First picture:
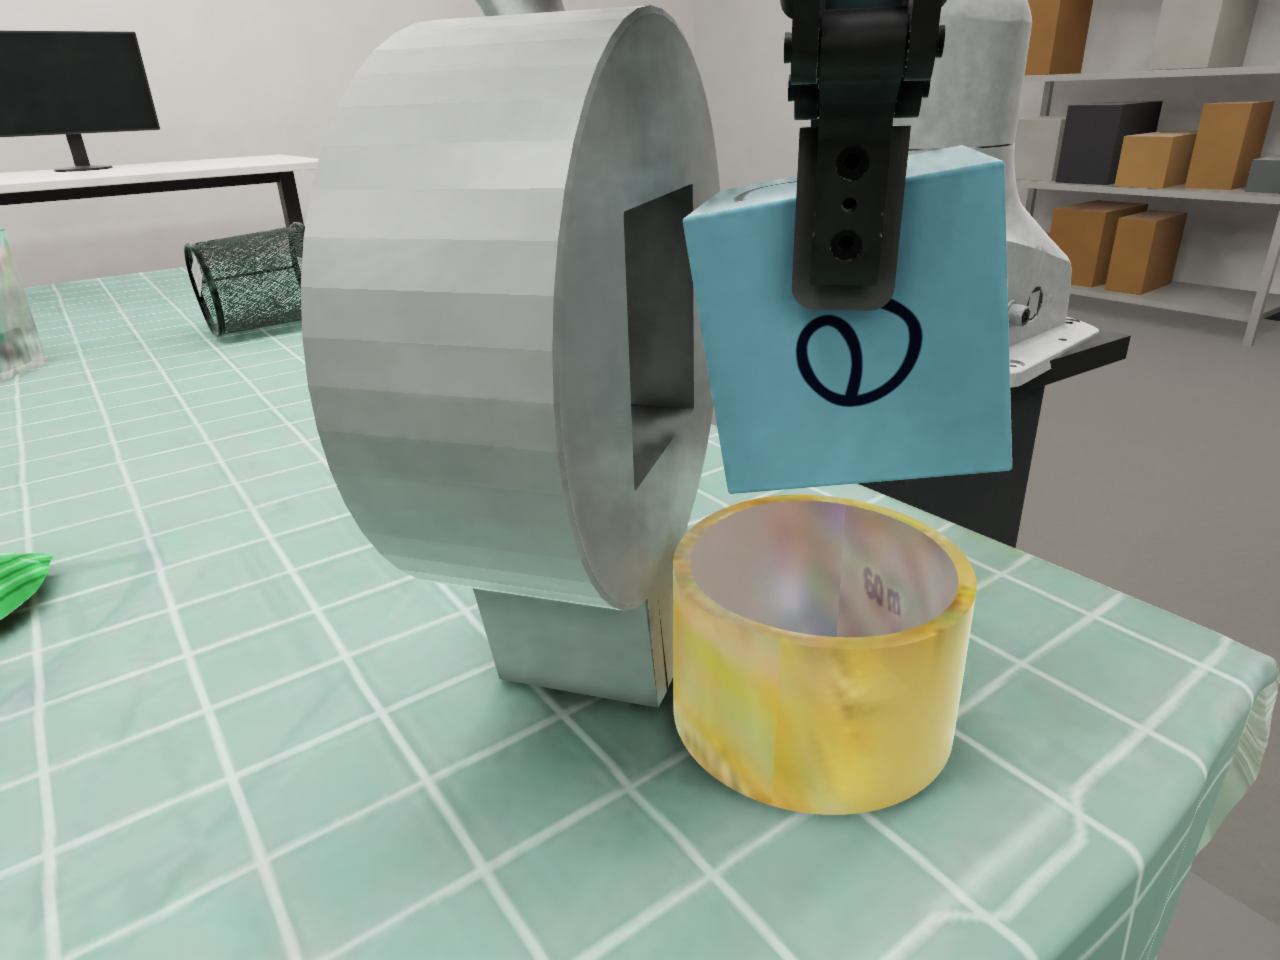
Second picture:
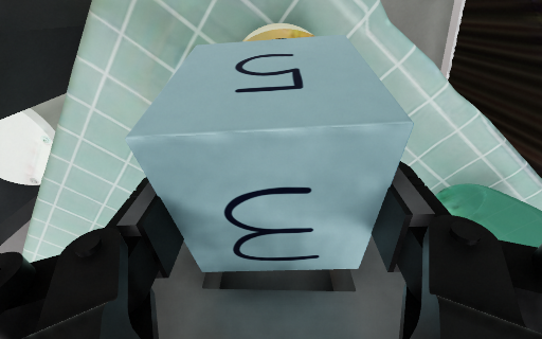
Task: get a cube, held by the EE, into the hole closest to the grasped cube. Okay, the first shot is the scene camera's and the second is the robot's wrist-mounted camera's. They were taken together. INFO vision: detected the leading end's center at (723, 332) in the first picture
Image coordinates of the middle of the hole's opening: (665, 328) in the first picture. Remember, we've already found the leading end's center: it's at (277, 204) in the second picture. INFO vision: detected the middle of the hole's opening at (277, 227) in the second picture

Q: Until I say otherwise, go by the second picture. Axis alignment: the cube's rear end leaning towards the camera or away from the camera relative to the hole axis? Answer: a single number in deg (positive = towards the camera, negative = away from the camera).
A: 10

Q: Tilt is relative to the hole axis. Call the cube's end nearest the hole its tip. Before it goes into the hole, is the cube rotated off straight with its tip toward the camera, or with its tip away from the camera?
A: It's rotated with its tip away from the camera.

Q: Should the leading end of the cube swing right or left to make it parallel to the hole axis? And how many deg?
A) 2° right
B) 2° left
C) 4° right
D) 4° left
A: D

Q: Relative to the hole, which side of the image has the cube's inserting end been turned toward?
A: Right
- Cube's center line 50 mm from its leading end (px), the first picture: (911, 306)
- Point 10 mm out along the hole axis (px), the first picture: (699, 330)
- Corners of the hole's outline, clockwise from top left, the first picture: (623, 211), (692, 183), (694, 409), (634, 492)
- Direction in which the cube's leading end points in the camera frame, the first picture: [-0.96, 0.09, 0.28]
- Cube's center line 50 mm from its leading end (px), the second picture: (271, 119)
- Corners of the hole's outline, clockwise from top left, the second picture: (228, 186), (326, 188), (356, 291), (201, 288)
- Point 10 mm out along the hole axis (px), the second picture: (278, 214)
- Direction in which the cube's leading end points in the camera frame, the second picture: [0.07, 0.73, 0.68]
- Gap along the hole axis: 16.7 mm
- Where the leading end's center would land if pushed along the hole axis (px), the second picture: (277, 226)
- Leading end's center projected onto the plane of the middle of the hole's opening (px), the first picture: (665, 329)
